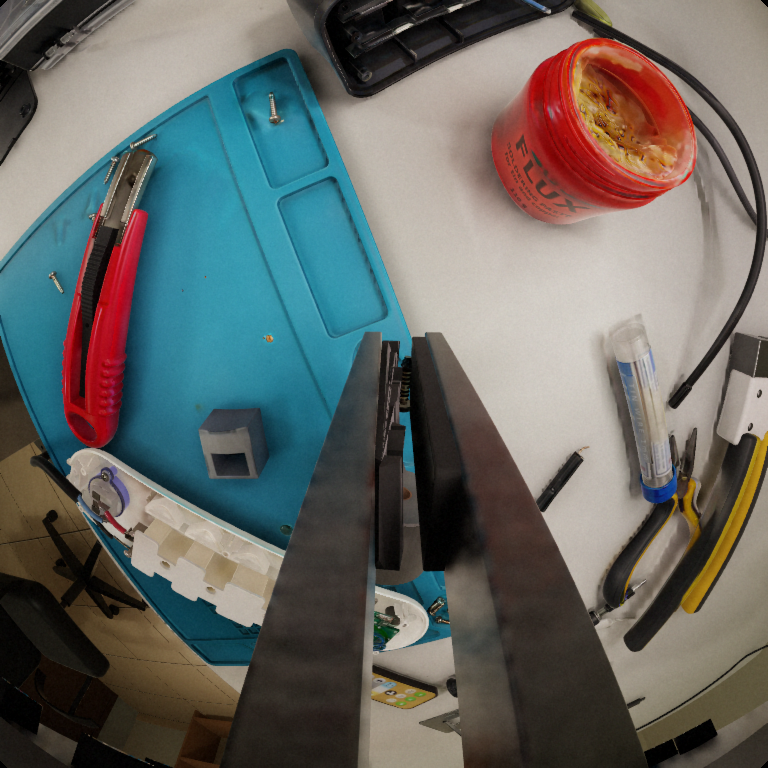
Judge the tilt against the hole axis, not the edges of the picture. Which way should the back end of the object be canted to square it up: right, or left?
It should be canted right.
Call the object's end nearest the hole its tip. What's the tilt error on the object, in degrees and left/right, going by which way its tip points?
4° right
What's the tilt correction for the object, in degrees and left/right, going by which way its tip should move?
4° left
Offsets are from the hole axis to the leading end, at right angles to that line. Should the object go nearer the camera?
Yes
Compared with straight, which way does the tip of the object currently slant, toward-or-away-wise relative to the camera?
Away from the camera
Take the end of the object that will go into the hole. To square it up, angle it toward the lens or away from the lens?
Toward the lens
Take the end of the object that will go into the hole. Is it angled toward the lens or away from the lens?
Away from the lens
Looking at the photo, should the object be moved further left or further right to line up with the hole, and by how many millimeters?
Further right, 4.0 mm
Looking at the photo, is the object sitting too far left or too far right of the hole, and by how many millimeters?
Too far left, 4.0 mm
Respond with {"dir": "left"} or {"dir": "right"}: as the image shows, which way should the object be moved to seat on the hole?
{"dir": "right"}
